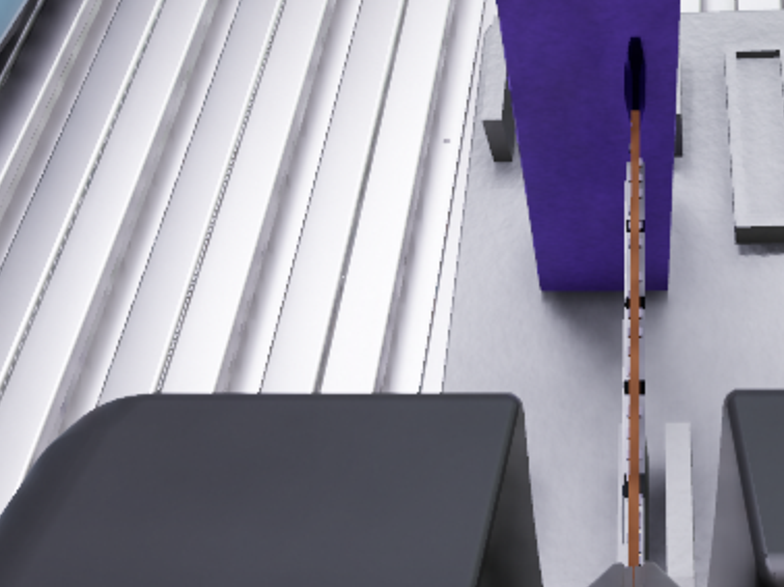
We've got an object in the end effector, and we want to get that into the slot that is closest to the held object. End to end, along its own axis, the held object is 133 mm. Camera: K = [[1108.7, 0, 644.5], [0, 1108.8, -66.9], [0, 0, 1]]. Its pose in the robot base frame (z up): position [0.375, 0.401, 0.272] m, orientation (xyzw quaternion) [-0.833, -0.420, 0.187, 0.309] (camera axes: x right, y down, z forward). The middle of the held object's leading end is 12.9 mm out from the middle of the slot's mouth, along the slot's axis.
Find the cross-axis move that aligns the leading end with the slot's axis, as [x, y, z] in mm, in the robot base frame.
[0.0, 0.1, 3.9]
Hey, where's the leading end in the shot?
[635, 156]
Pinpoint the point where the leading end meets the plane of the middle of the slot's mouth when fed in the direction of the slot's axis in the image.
[635, 97]
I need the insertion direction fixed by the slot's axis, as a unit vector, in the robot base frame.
[-0.82, 0.58, 0.00]
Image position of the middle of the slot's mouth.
[635, 86]
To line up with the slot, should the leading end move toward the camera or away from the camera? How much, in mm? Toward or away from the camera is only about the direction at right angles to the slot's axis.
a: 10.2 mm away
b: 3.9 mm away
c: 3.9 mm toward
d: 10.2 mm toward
c
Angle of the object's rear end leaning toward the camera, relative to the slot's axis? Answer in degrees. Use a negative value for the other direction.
0
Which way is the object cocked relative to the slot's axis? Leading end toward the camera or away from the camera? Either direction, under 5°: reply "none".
none
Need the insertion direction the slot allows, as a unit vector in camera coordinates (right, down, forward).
[0.00, -0.74, 0.67]
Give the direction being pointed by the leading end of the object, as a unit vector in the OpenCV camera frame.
[0.00, -0.74, 0.68]
